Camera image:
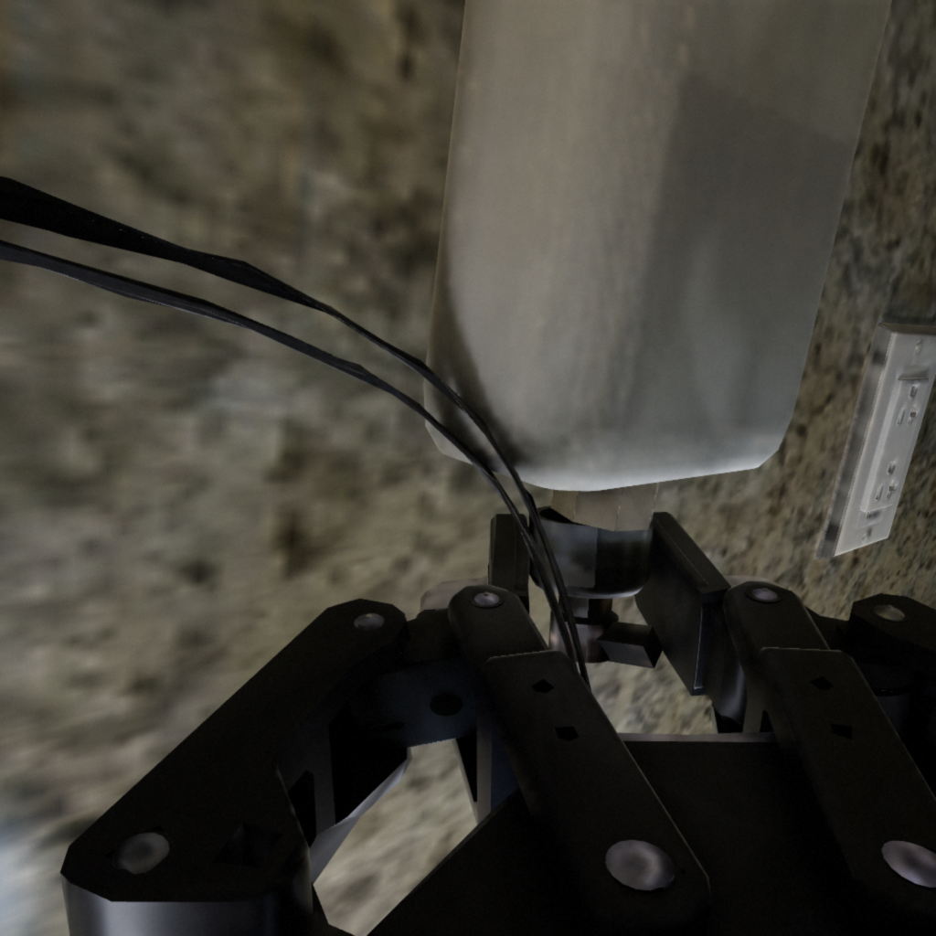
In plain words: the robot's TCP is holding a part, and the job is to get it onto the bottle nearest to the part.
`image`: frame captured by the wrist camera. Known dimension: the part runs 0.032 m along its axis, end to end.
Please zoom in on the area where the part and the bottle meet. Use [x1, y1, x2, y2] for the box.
[430, 450, 720, 740]
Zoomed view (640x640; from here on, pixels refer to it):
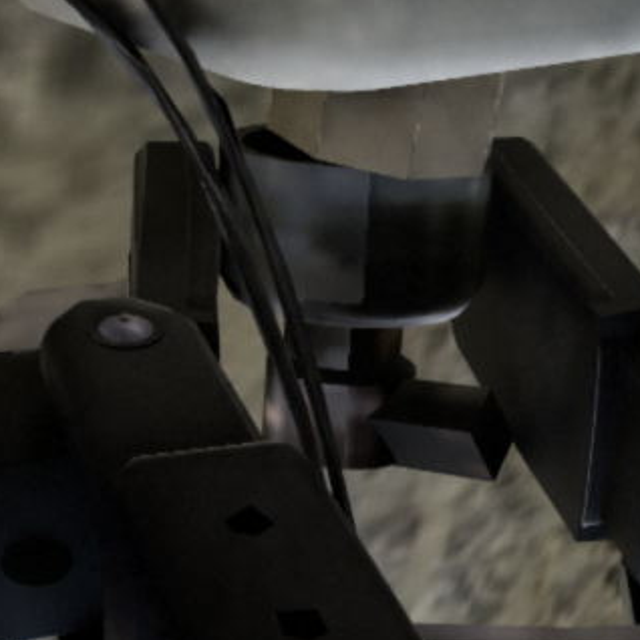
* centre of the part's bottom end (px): [354, 137]
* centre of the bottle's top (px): [379, 139]
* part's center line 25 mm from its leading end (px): [338, 390]
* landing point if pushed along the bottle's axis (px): [362, 98]
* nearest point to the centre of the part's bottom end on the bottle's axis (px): [371, 180]

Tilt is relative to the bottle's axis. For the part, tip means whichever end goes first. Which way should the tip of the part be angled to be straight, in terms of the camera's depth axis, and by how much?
Toward the camera, 5.2°

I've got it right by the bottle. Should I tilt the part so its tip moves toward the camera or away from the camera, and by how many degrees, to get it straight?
Tip toward the camera, 5.2°

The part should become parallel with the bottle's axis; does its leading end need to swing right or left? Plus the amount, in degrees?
right, 6.5°

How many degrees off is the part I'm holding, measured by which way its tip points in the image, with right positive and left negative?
-6.5°

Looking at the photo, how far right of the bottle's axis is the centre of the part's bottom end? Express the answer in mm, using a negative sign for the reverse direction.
-2.2

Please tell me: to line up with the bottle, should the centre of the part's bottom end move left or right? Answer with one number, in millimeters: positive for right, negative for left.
2.2

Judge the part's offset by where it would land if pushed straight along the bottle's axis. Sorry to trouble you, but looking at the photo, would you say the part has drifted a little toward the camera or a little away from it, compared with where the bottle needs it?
away

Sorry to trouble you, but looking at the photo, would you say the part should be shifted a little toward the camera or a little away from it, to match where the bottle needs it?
toward
